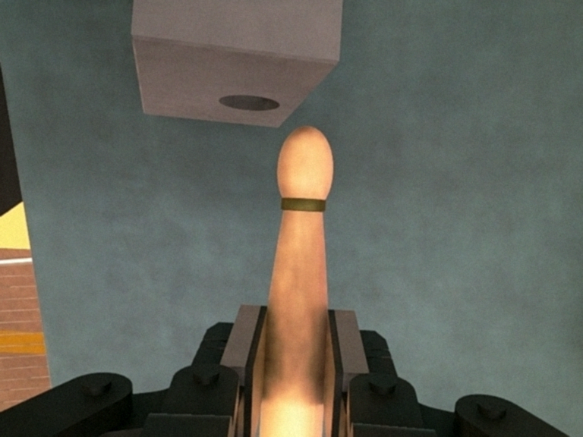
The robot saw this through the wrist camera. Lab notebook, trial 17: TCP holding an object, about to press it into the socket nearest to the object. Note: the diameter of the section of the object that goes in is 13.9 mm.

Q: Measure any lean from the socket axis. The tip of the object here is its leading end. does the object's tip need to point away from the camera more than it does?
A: yes

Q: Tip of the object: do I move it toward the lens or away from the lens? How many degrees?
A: Away from the lens, 4°

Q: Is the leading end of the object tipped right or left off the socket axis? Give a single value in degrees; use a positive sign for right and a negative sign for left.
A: 0

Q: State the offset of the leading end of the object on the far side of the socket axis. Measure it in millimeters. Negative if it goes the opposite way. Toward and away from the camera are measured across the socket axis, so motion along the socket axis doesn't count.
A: -15

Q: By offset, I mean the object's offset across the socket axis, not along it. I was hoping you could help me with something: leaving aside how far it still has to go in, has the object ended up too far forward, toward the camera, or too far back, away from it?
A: forward
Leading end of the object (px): (307, 126)
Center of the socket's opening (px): (249, 103)
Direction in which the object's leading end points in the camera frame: [0.06, -1.00, -0.01]
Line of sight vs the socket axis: 76°
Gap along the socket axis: 8 mm
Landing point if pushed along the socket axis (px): (309, 93)
